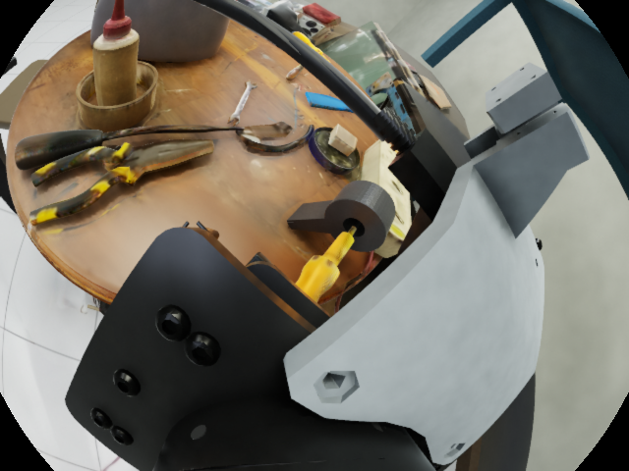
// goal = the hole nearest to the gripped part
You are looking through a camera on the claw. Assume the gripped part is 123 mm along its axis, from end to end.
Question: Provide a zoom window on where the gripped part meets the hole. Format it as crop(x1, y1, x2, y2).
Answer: crop(310, 210, 410, 310)
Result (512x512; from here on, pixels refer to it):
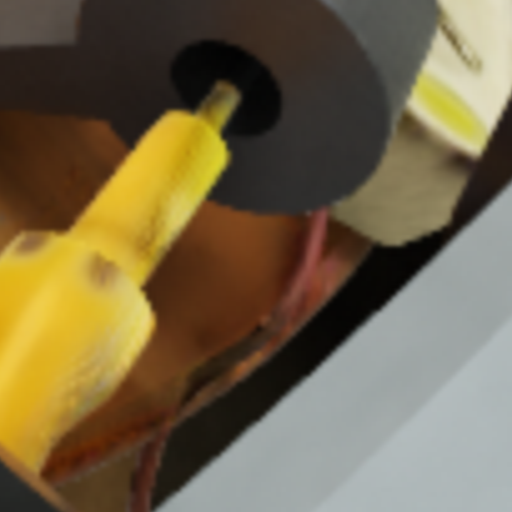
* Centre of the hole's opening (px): (225, 90)
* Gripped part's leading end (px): (227, 93)
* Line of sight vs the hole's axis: 45 degrees
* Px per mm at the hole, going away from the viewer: 4.9
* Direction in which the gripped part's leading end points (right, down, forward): [0.54, -0.64, 0.55]
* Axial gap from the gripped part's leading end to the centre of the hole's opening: 0.3 mm
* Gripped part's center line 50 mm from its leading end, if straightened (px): (66, 348)
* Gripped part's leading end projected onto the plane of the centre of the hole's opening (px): (228, 92)
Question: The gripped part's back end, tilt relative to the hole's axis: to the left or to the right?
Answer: Left
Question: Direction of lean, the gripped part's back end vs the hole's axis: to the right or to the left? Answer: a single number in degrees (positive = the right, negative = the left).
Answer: -3
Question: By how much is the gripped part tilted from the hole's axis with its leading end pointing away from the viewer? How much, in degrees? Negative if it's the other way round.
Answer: -4
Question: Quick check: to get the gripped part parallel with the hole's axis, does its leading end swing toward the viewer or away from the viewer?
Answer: Away
